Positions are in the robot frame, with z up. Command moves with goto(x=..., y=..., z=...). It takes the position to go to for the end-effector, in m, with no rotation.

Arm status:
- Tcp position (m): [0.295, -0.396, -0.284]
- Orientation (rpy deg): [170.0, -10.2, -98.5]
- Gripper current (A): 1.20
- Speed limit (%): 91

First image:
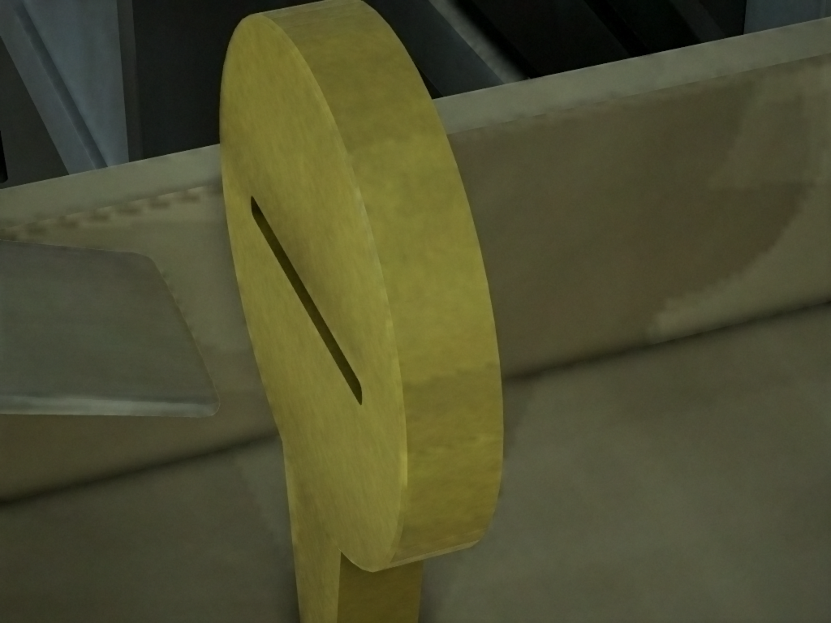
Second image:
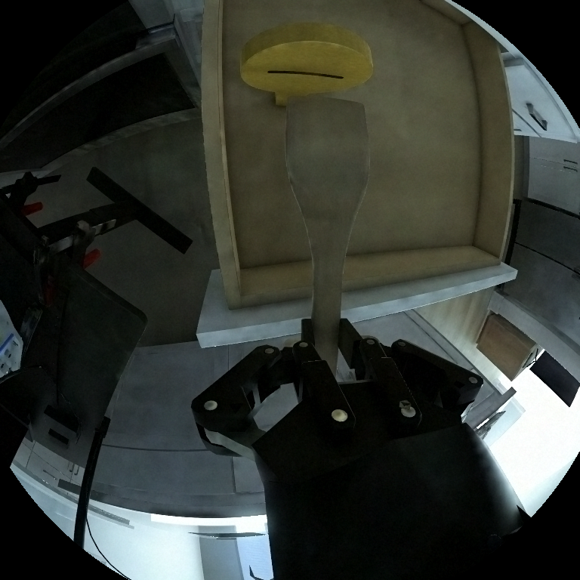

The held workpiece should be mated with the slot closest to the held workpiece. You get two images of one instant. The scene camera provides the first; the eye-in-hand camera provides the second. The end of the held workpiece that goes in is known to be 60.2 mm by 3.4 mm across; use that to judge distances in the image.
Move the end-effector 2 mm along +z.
goto(x=0.295, y=-0.396, z=-0.282)
